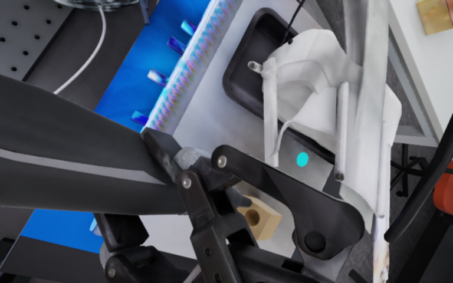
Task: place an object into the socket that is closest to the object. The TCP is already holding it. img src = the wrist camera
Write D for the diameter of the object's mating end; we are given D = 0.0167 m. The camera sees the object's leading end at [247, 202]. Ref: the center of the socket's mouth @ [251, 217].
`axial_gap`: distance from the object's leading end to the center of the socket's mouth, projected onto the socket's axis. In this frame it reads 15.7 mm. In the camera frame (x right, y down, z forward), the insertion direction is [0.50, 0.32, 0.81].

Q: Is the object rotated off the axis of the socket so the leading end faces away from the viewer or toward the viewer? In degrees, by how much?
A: 4° toward
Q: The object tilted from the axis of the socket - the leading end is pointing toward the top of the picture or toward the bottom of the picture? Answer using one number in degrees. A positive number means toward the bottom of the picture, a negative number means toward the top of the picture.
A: 1
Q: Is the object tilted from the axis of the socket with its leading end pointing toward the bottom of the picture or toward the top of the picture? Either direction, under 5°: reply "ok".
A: ok
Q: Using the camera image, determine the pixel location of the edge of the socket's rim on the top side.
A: [252, 209]
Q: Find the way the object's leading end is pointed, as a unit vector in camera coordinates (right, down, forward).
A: [0.56, 0.34, 0.76]
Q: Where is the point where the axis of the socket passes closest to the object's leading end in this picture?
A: [245, 217]
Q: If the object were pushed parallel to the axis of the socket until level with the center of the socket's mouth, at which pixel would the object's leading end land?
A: [253, 203]
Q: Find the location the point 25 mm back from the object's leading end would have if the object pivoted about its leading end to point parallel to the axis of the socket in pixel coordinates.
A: [237, 200]
